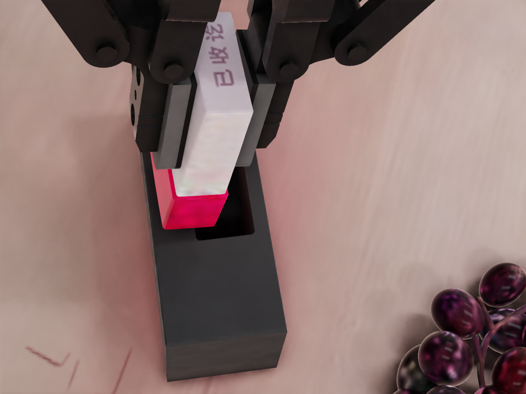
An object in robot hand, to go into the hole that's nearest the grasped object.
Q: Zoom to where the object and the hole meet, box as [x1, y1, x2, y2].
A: [30, 40, 340, 350]
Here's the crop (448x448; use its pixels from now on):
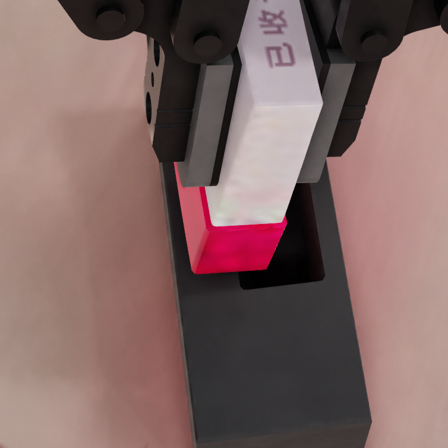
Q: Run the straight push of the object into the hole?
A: Not yet. Tilt the object's rear end 9.5° left and 2.7° to the near side, pivoting on its leading end. Shift the object 12.4 mm right and 2.5 mm to the far side. Then push it straight in.
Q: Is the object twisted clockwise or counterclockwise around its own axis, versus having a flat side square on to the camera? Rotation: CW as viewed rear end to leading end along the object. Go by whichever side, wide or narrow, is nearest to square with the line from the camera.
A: counterclockwise
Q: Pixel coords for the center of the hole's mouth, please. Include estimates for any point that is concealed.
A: [271, 206]
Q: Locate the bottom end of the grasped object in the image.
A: [217, 197]
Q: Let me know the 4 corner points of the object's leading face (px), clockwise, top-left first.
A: [167, 127], [241, 124], [268, 270], [191, 275]
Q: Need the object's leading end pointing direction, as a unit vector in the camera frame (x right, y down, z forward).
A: [-0.24, 0.46, 0.85]
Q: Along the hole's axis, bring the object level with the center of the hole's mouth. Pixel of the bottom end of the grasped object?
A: [217, 214]
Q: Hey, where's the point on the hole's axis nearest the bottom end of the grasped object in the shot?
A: [272, 189]
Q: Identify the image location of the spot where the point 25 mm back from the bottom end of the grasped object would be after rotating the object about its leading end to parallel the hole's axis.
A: [217, 144]
